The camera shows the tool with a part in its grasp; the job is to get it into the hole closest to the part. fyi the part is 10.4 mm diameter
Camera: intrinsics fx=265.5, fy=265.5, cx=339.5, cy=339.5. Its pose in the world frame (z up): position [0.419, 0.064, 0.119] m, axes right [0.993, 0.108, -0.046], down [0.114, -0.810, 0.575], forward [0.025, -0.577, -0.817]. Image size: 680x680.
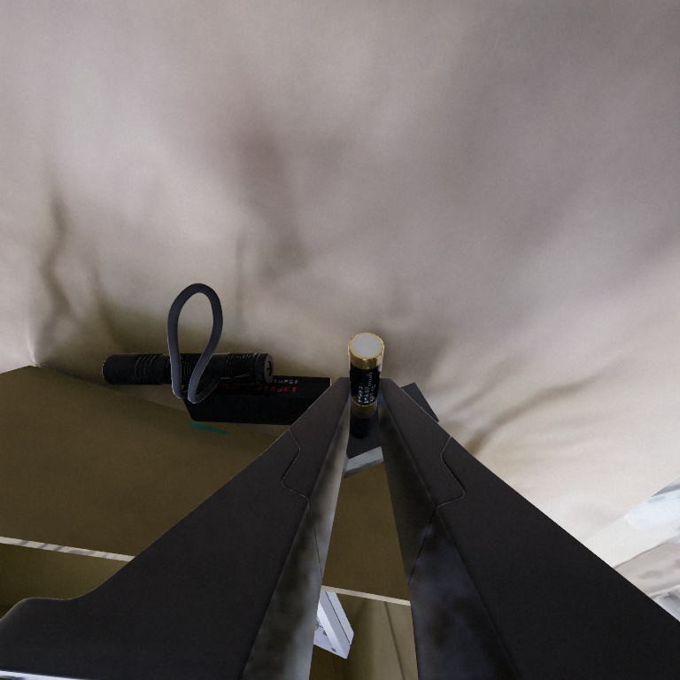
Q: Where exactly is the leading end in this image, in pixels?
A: [363, 408]
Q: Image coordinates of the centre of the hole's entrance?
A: [360, 425]
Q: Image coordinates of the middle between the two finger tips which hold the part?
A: [367, 384]
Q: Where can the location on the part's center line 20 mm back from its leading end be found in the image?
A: [364, 385]
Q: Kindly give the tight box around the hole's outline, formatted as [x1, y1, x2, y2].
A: [347, 413, 372, 438]
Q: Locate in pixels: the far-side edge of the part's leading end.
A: [366, 397]
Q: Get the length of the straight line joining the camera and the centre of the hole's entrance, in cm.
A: 12.2 cm
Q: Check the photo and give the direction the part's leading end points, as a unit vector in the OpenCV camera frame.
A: [0.06, 0.61, 0.79]
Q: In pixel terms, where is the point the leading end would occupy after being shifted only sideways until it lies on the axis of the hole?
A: [362, 418]
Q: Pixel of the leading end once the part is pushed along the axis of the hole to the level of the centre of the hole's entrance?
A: [361, 416]
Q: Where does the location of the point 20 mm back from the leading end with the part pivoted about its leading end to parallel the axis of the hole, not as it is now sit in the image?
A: [370, 385]
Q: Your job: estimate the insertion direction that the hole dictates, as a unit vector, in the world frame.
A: [0.04, -0.96, -0.29]
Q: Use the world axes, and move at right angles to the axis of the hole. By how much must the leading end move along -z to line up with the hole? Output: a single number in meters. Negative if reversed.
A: -0.0042
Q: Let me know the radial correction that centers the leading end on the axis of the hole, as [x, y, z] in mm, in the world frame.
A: [-0.5, -1.3, 4.2]
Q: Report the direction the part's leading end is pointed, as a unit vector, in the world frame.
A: [0.14, -0.94, -0.30]
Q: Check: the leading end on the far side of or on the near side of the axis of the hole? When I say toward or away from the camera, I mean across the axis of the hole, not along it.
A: Far side
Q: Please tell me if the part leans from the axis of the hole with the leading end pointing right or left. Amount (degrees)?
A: 5.7° right
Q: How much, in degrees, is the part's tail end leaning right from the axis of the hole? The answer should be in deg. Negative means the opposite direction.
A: -5.7
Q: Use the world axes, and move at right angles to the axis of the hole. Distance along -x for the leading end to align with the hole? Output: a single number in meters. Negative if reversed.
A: 0.0005
